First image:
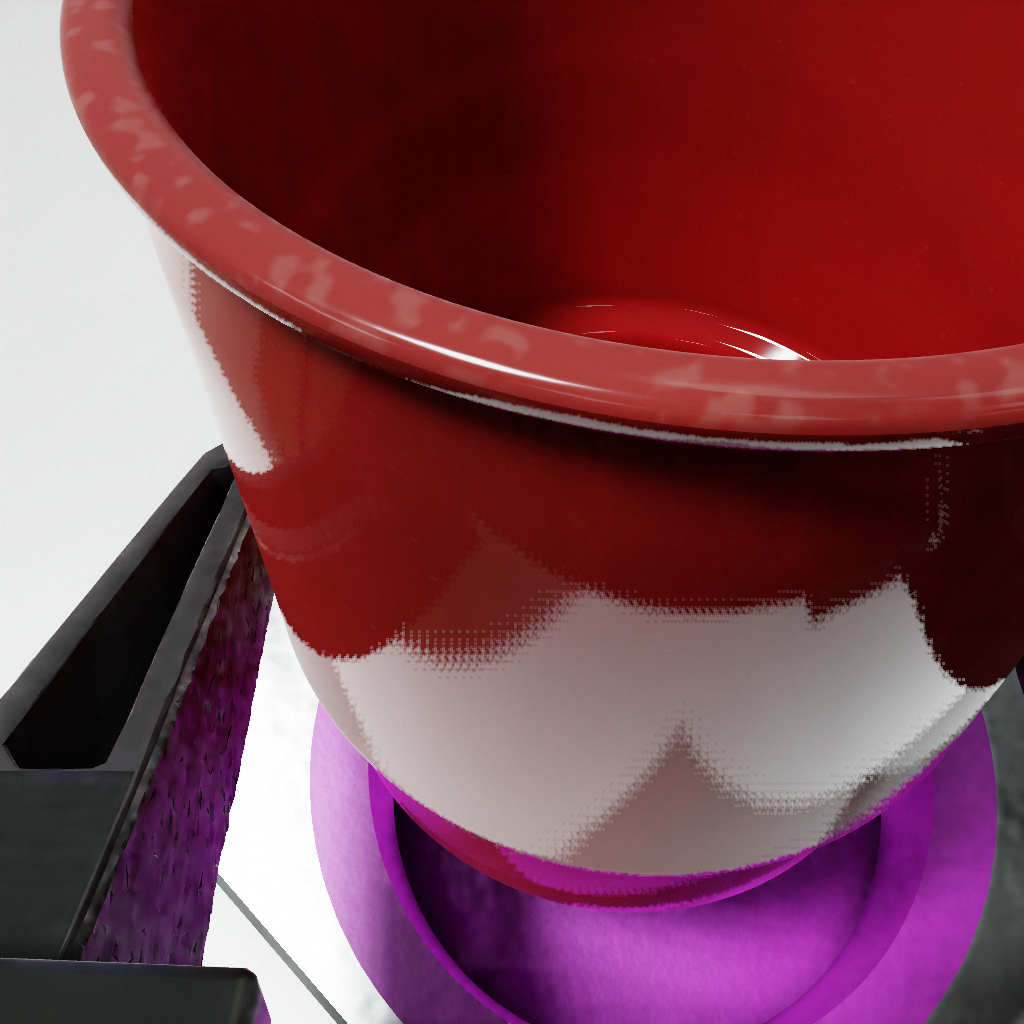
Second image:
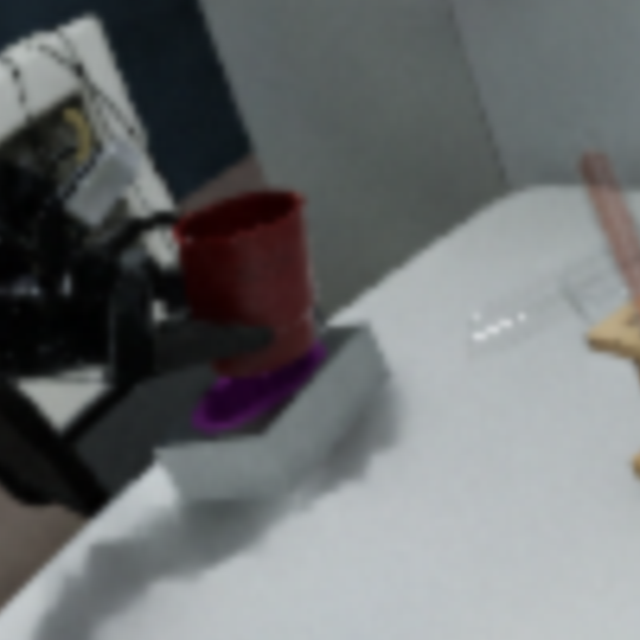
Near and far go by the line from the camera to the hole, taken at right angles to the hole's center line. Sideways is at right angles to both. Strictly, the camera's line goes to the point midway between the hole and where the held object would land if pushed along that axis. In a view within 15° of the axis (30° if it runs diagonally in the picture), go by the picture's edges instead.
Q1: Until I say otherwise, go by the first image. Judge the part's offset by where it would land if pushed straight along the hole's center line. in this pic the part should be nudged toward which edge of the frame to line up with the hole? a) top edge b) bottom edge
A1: b
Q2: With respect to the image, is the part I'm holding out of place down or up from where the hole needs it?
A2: up
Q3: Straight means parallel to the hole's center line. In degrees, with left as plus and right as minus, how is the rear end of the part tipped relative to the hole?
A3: -2°
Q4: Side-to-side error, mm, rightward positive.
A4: -4.9 mm
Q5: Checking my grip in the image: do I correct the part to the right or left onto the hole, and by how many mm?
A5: Right, 4.9 mm
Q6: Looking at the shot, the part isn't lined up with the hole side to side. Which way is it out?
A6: Left
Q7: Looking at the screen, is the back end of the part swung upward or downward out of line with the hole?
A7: upward
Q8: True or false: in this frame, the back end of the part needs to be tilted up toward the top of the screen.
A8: False
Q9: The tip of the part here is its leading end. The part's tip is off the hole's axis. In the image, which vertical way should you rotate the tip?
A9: Up
